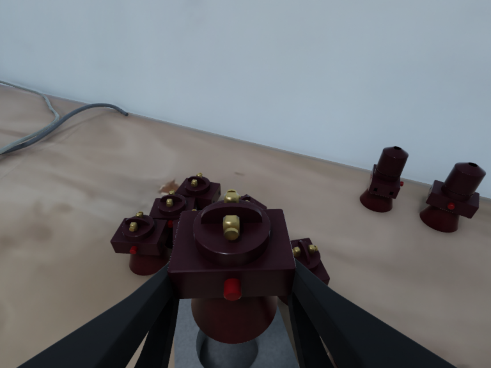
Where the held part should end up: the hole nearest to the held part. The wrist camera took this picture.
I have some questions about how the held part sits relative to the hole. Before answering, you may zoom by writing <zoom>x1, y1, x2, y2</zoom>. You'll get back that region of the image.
<zoom>150, 108, 410, 368</zoom>
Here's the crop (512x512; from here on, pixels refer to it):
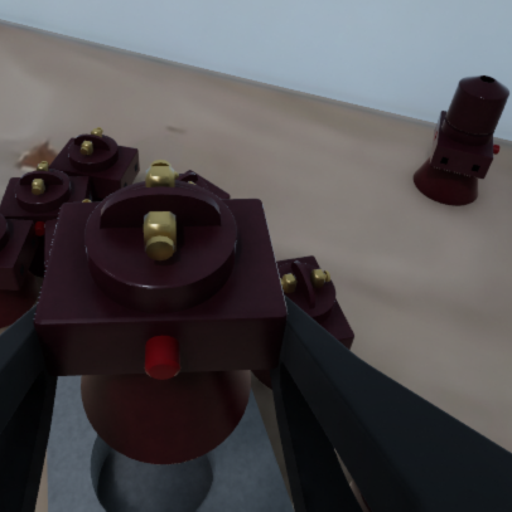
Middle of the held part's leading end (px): (166, 374)
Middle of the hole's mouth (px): (153, 456)
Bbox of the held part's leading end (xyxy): [81, 304, 250, 466]
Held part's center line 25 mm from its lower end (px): (164, 316)
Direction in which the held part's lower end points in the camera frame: [-0.01, 0.81, 0.59]
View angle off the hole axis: 22°
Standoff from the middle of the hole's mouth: 73.4 mm
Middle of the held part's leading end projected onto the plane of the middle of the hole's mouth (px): (171, 486)
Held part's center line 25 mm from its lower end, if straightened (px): (163, 317)
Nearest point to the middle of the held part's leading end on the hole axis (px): (143, 341)
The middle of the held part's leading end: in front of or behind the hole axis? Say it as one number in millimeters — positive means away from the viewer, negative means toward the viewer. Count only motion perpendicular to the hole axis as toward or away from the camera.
-10.4
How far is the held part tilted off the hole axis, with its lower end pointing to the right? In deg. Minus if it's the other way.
0
